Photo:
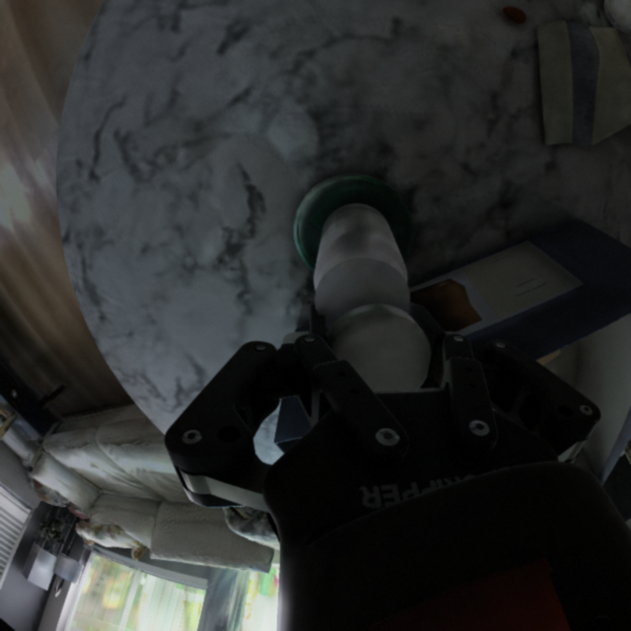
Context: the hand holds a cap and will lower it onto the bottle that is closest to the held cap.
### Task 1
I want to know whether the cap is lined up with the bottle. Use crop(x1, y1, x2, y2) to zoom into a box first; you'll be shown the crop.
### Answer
crop(280, 140, 510, 370)
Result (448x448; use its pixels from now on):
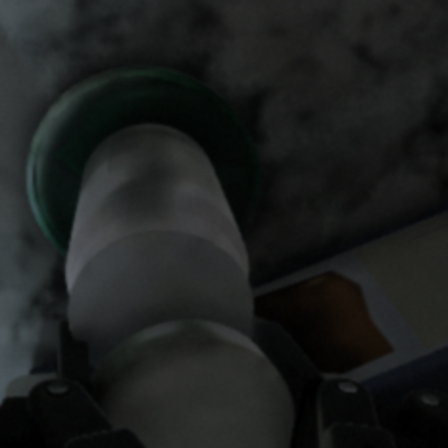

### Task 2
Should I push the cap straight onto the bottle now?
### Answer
No. Tilt the cap's back end 8° left and 12° to the far side, pivoting on its leading end. Move the cap 2.8 mm left and 23.8 mm to the near side. Then slide it straight on.

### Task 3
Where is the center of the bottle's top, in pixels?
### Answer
(161,316)

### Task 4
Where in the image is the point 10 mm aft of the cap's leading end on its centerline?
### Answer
(190,436)

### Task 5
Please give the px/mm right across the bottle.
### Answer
4.3

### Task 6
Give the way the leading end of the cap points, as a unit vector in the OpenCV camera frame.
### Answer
[-0.03, -0.35, 0.93]

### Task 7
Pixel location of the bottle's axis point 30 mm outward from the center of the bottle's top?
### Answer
(167,398)

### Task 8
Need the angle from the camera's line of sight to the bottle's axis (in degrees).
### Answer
32°

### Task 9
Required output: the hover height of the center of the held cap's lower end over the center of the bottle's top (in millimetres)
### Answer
8.1 mm

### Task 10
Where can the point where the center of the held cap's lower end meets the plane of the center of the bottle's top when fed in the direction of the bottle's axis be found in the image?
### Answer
(180,395)

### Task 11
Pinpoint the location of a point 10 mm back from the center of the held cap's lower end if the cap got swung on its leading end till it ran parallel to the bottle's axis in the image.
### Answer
(184,444)
